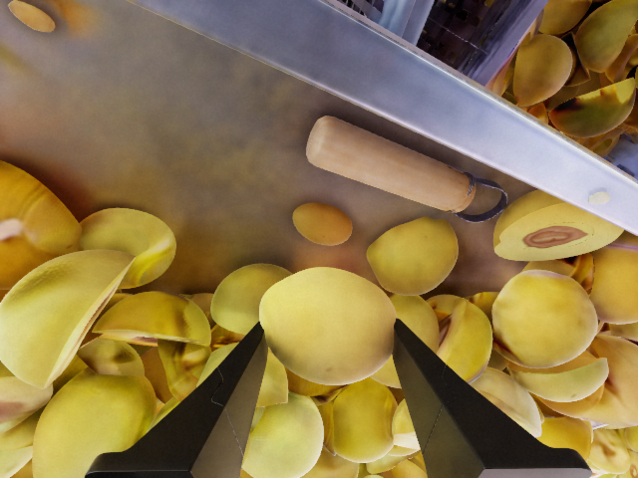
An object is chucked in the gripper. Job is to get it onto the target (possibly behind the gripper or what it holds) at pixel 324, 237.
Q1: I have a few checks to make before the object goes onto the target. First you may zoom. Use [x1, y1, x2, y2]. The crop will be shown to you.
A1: [190, 170, 430, 410]
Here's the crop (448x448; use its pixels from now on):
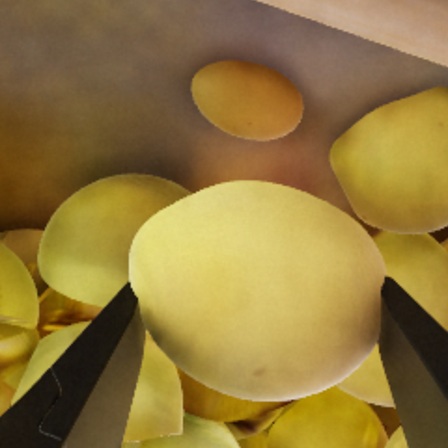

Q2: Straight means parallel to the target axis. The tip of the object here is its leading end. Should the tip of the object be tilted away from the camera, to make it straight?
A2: No

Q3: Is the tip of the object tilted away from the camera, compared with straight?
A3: Yes

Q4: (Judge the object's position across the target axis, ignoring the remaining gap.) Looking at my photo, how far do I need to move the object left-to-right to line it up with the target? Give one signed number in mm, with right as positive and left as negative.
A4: +4.7 mm

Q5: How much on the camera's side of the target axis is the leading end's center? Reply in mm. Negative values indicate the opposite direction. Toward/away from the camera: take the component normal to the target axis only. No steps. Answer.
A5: -4.0

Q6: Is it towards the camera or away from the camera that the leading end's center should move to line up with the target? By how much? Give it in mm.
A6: towards, 4.0 mm

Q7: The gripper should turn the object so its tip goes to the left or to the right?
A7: So the tip goes to the left.

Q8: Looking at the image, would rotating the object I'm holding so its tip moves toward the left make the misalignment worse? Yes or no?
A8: No
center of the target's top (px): (251, 124)
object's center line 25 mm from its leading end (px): (265, 359)
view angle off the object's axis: 45.4°
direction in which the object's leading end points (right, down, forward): [-0.03, -0.51, 0.86]
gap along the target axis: 53.3 mm
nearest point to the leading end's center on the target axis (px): (276, 268)
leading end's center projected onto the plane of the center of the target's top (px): (238, 135)
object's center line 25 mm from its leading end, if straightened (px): (273, 373)
